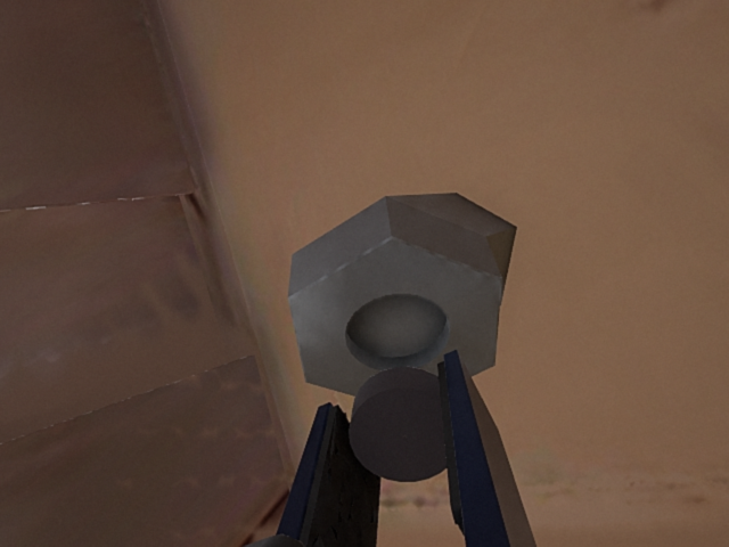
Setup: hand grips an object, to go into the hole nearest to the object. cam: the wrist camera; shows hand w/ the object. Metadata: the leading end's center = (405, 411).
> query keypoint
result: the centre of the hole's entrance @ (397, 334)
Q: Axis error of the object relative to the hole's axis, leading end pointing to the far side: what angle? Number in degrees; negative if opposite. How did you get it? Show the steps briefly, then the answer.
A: Leading end at (405, 411)
10 mm back along its center line: (405, 435)
If it were straight, that would be at (409, 443)
The difference has a component of 7.1 px to the near side
At about 2.5 px/mm, that's 7.1 / 2.5 = 2.8 mm
Its tail end leans asin(2.8 / 10) = 16° that way, so its leading end points to the far side
=> 16

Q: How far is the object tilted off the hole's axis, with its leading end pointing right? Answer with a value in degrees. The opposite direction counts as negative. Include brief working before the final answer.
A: Leading end at (405, 411)
10 mm back along its center line: (405, 435)
If it were straight, that would be at (409, 443)
The difference has a component of 3.2 px left
At about 4.02 px/mm, that's 3.2 / 4.02 = 0.8 mm
Its tail end leans asin(0.8 / 10) = 5° that way, so its leading end points right
=> 5

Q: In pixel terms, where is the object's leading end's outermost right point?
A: (458, 408)

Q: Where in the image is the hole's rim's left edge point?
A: (345, 341)

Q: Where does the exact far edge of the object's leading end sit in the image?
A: (409, 455)

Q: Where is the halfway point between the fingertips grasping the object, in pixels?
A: (407, 421)

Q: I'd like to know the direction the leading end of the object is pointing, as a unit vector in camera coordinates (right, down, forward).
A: [0.07, -0.35, 0.93]

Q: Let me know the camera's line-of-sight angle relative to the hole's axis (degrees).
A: 43°

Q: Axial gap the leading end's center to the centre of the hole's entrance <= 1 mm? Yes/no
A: no

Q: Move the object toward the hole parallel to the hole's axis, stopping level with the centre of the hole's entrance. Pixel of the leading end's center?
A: (395, 335)
